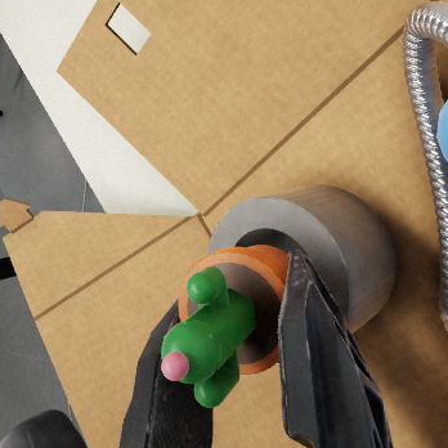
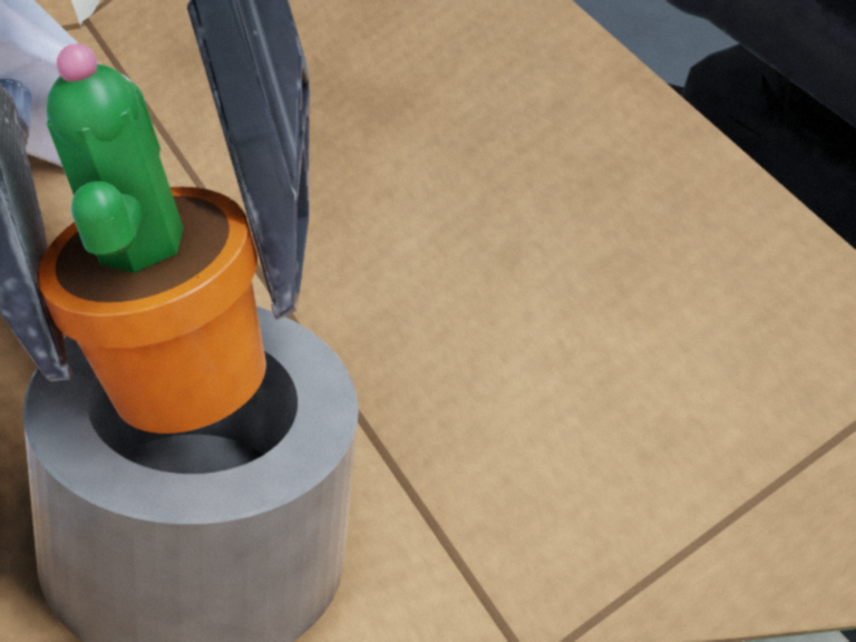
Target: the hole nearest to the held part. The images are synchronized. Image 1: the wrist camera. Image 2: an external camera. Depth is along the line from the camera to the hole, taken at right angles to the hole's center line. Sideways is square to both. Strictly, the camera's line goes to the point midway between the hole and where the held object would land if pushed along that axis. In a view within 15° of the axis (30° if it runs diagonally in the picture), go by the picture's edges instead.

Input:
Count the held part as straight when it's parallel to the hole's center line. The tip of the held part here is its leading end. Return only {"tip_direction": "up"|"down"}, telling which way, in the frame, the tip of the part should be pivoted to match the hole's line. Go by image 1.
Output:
{"tip_direction": "down"}

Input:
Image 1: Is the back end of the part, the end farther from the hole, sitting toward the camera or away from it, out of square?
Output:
Toward the camera

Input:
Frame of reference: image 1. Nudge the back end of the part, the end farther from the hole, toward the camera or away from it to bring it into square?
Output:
Away from it
